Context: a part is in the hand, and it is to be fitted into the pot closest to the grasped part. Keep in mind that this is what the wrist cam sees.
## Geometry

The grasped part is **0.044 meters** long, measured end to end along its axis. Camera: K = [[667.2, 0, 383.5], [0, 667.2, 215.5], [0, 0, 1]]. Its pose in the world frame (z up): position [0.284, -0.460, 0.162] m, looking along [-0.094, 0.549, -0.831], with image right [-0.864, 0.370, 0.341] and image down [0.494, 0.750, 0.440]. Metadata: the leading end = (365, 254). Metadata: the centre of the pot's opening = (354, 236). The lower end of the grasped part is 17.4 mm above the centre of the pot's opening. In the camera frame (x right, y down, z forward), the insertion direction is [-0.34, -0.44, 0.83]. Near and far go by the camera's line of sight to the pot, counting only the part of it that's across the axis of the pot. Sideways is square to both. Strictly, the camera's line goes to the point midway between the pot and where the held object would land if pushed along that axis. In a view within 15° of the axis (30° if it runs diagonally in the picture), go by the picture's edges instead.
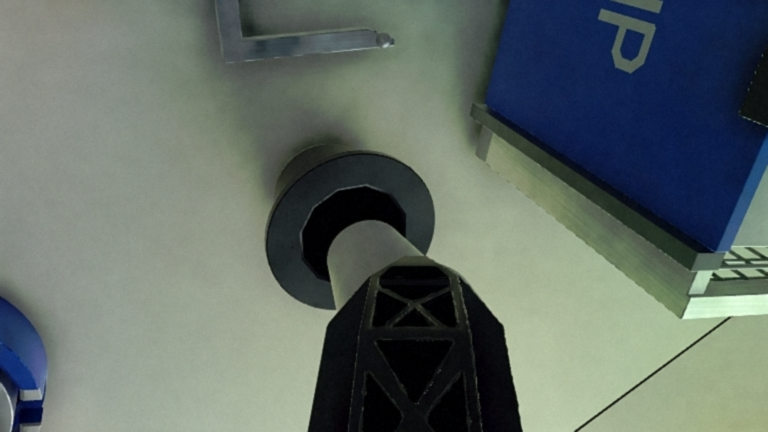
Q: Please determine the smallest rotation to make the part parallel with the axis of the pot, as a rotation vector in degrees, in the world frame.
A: [-1, -2, 0]
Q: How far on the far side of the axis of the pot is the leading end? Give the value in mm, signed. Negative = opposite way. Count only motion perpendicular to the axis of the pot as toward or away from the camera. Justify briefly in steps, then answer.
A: Leading end at (365, 254), pot at (354, 236)
Gap along the axis ≈ 17.4 mm
Pushed straight in, it lands at (345, 224)
Its miss has a component of 15.5 px towards the camera
Scale that way ≈ 2.99 px/mm
Offset = 15.5 / 2.99 = 5.2 mm
Answer: -5.2
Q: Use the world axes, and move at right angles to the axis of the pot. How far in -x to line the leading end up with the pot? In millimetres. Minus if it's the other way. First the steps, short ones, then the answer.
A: Move right ≈ 0.3 mm, along [-1.00, -0.07, 0.00]
Move away from the camera ≈ 5.2 mm, along [-0.07, 1.00, 0.00]
x: 0.3 × -1.0 + 5.2 × -0.07 = -0.7 mm
Answer: 0.7
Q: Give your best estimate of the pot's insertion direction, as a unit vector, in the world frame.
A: [0.00, 0.00, -1.00]
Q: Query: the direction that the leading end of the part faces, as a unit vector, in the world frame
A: [-0.03, 0.02, -1.00]
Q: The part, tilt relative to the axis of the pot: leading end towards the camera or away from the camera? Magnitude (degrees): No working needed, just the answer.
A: Away, 1°
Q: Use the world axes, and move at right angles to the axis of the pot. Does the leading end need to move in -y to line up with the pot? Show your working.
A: Move right ≈ 0.3 mm, along [-1.00, -0.07, 0.00]
Move away from the camera ≈ 5.2 mm, along [-0.07, 1.00, 0.00]
y: 0.3 × -0.07 + 5.2 × 1.0 = 5.2 mm
Answer: No
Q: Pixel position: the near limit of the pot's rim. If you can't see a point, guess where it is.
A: (328, 197)
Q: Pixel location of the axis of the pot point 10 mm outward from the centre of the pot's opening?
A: (365, 253)
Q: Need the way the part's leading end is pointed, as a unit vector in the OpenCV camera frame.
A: [-0.30, -0.44, 0.84]
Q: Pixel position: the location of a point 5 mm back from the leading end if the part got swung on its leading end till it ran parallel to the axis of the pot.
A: (371, 264)
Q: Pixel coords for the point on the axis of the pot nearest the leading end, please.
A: (374, 267)
